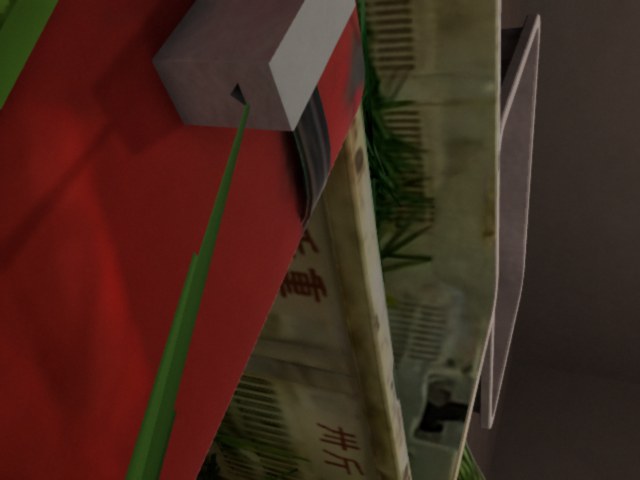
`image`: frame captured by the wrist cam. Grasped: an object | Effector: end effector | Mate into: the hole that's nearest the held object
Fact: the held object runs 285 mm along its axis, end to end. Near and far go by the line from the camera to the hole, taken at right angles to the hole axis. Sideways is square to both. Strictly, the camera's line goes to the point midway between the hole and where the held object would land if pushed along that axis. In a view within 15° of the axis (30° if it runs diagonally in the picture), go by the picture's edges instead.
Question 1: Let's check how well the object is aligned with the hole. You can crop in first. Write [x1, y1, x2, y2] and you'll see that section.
[110, 10, 320, 220]
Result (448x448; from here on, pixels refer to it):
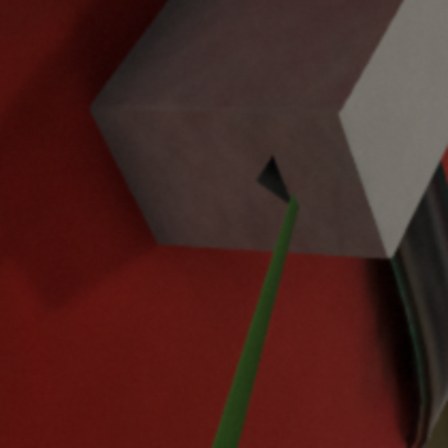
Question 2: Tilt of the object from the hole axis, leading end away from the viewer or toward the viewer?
away
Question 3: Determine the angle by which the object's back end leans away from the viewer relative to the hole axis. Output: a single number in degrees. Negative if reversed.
-8
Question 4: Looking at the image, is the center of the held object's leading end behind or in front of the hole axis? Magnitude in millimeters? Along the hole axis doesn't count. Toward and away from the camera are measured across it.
in front, 3.7 mm
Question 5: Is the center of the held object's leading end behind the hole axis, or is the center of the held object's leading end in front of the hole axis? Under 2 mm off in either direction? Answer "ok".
in front
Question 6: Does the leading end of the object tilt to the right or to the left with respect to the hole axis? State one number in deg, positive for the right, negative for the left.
-9
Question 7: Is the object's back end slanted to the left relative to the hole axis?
no
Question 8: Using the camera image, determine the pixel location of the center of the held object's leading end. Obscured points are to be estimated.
(293, 199)
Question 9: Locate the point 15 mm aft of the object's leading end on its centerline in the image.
(261, 310)
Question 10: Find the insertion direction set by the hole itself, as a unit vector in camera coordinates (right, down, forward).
[0.32, -0.78, 0.54]
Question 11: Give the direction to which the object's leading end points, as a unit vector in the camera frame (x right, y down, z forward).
[0.12, -0.78, 0.61]
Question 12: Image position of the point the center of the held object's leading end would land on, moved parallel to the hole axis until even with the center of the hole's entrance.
(307, 174)
